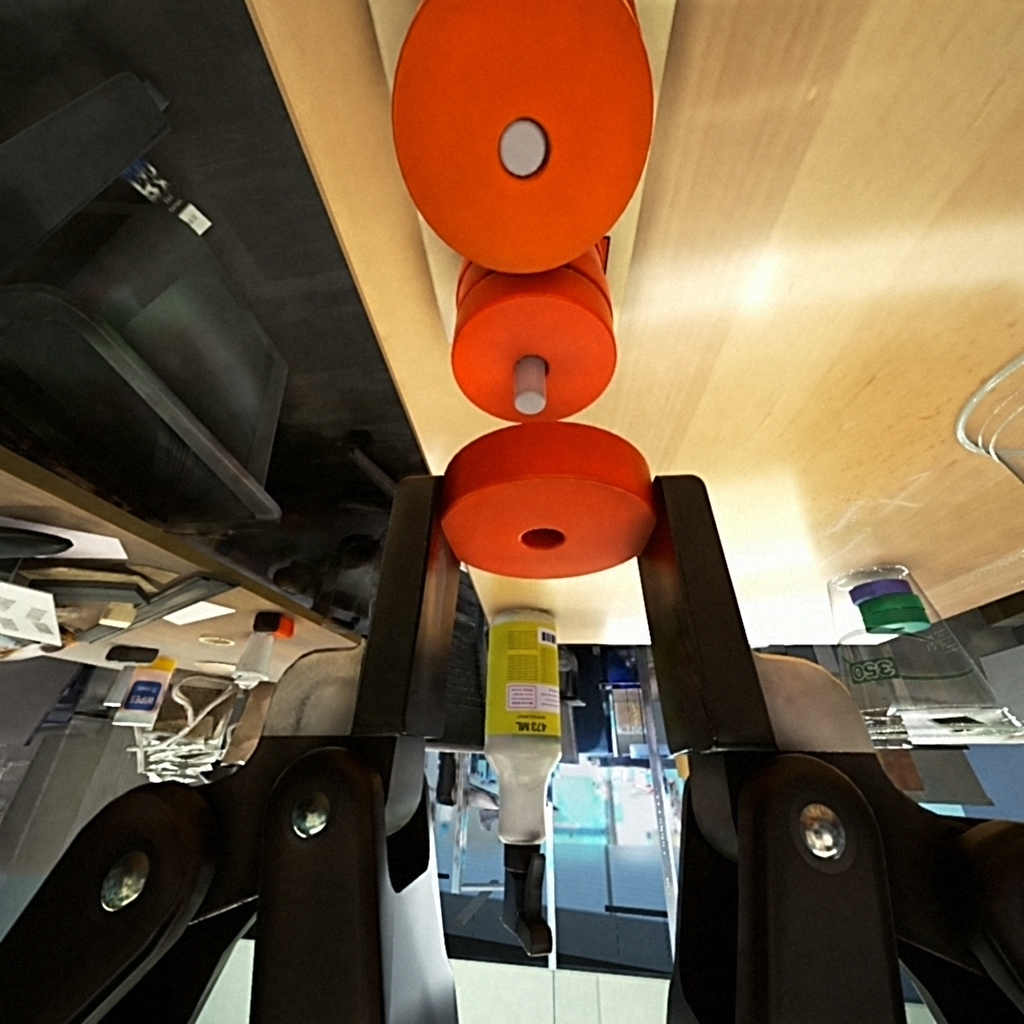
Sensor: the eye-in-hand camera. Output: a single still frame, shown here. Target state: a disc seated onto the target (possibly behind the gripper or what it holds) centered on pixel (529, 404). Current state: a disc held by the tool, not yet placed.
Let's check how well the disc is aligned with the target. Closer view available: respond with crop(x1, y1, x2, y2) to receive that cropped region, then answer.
crop(400, 260, 700, 560)
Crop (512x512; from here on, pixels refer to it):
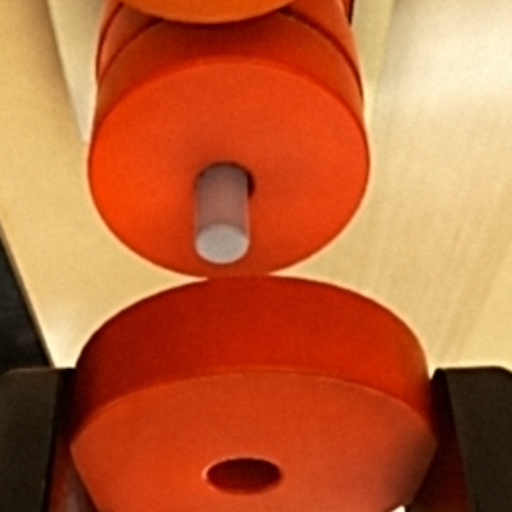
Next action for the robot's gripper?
Move the disc 2.7 mm left and 2.3 mm away from the camera. Then push it straight on.
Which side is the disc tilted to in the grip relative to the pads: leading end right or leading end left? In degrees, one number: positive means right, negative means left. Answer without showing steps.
0
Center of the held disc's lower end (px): (247, 391)
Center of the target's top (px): (221, 246)
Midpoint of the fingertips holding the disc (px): (247, 408)
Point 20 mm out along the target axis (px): (222, 378)
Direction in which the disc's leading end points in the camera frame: [0.01, -0.86, 0.51]
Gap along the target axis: 23.3 mm
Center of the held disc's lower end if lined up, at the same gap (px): (222, 403)
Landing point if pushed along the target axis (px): (243, 231)
